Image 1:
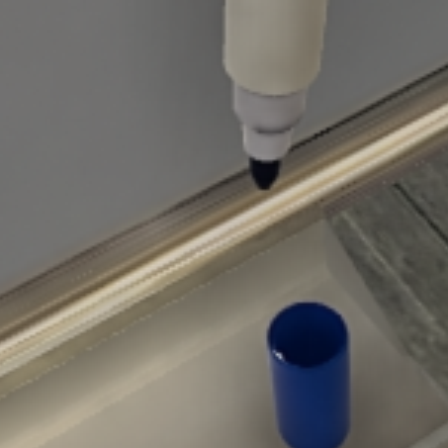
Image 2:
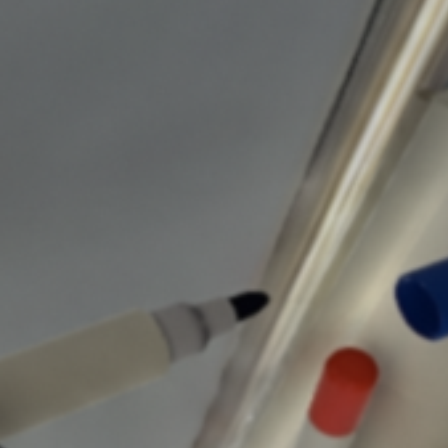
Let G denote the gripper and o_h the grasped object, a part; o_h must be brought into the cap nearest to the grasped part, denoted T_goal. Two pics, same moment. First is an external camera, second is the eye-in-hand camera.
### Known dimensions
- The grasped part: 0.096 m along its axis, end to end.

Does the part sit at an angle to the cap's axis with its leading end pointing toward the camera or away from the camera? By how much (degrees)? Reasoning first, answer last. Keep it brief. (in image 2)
If it were straight, the part would be seen about 67° from end-on
It's seen about 61° from end-on
Its rear end leans 67 - 61 = 6° toward the camera, so its leading end points away from the camera
Answer: away, 6 deg

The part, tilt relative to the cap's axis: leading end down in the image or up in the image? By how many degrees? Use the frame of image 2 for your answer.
down, 1 deg

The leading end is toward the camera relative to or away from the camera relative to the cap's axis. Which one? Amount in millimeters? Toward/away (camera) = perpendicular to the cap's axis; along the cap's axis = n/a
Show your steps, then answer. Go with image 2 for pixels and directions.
Image 2: leading end at (267, 296), cap at (417, 307)
Image 1: leading end at (263, 187), cap at (307, 334)
Let g be the gap along the axis, d the offset away from image 2's camera, and s the offset downward in image 2
s ≈ -9.8 mm
In image 2 it looks 17.4 mm out along the axis: 0.87 g + 0.49 d + 0.02 s = 17.4
In image 1 it looks -4.5 mm across the axis (right is positive): -0.97 d + 0.22 s = -4.5
Solving: g = 18.9 mm, d = 2.4 mm
Answer: away, 2.4 mm

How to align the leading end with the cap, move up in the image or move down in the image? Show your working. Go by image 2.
Leading end at (267, 296), cap at (417, 307)
Gap along the axis ≈ 18.8 mm
Pushed straight in, it lands at (378, 252)
Its miss has a component of 66.9 px up in the image
Scale that way ≈ 6.85 px/mm
Offset = 66.9 / 6.85 = 9.8 mm
Answer: down
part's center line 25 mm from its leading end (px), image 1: (274, 31)
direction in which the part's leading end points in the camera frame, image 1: [-0.03, 0.78, 0.63]
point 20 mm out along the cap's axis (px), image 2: (296, 357)
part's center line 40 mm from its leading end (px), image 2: (29, 387)
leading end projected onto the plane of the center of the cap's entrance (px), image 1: (271, 278)

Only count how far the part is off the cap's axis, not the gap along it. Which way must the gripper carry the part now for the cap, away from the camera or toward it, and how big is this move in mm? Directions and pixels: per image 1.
Toward the camera, 9.1 mm.
